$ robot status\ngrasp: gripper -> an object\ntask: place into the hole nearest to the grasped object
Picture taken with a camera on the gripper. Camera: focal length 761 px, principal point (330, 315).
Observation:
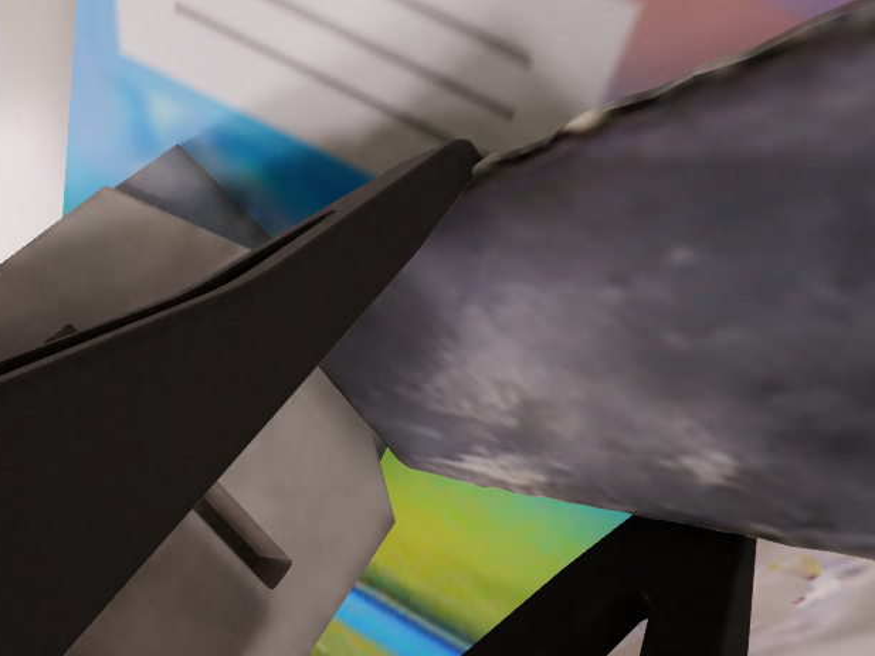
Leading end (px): (327, 373)
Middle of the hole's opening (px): (174, 462)
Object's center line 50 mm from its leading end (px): (501, 363)
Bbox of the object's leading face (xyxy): [243, 273, 405, 466]
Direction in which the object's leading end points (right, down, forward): [-0.47, 0.09, 0.88]
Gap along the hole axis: 1.1 mm
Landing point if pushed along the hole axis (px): (324, 374)

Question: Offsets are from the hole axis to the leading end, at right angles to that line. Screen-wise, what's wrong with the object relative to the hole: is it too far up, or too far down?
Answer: It's too far up on the screen.

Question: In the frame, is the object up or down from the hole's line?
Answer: It's up from the line in the frame.

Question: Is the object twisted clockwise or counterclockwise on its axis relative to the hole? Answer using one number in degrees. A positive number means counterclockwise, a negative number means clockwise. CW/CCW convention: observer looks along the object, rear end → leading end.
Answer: 1

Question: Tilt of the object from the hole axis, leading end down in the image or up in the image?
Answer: Up

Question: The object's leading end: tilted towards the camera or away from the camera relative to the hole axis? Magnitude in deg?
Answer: Away, 8°

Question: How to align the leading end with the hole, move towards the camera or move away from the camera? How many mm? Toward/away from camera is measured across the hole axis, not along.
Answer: Towards, 32.8 mm

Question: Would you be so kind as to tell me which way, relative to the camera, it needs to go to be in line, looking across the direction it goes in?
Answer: Toward the camera
